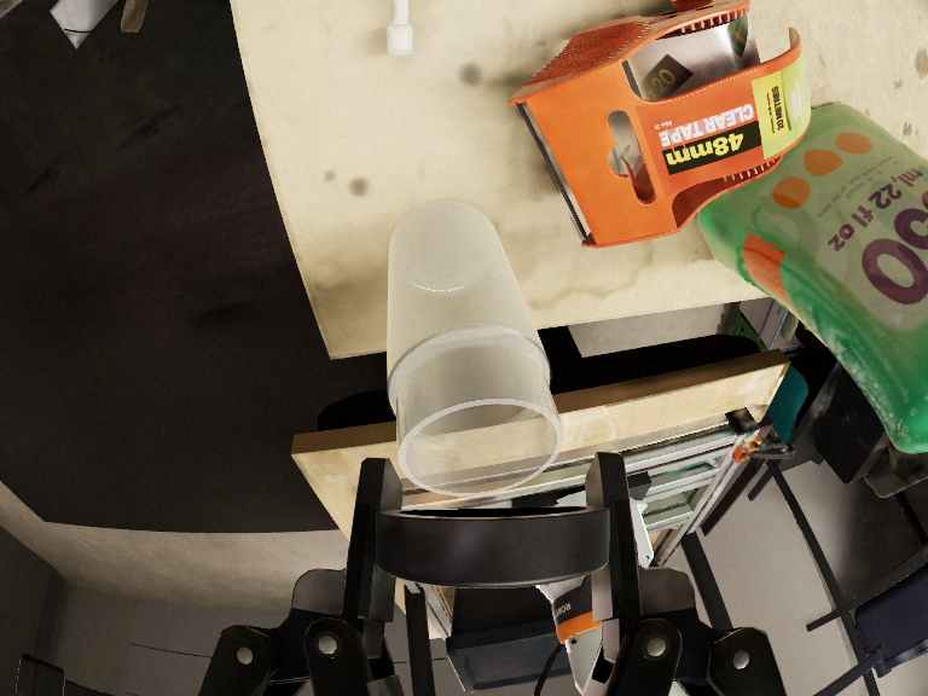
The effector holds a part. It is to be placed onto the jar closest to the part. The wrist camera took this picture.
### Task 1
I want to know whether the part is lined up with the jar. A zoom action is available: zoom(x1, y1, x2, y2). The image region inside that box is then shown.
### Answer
zoom(350, 290, 720, 660)
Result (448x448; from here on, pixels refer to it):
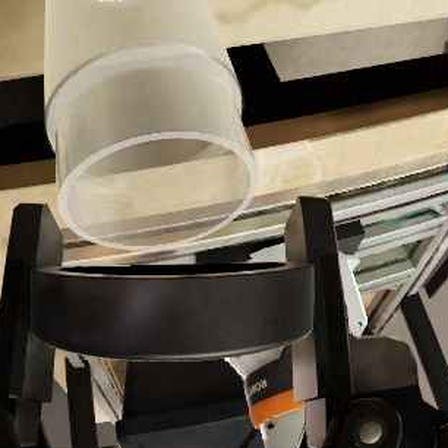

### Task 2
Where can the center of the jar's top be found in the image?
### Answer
(160, 199)

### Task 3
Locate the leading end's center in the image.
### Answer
(172, 268)

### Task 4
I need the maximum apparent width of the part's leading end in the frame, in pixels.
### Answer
282

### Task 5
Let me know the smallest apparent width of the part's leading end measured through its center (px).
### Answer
14

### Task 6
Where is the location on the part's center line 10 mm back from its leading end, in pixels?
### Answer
(172, 322)

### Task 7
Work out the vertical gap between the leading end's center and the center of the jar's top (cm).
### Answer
1.6

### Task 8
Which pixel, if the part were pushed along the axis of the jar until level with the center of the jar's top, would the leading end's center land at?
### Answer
(159, 198)

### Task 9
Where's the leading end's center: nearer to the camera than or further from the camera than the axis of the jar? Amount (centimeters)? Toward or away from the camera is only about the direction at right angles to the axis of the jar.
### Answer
0.1 cm nearer

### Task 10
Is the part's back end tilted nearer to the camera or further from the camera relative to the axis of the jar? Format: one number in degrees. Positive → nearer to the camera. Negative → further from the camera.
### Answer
-28.9

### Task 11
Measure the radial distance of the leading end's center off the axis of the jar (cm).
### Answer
0.1
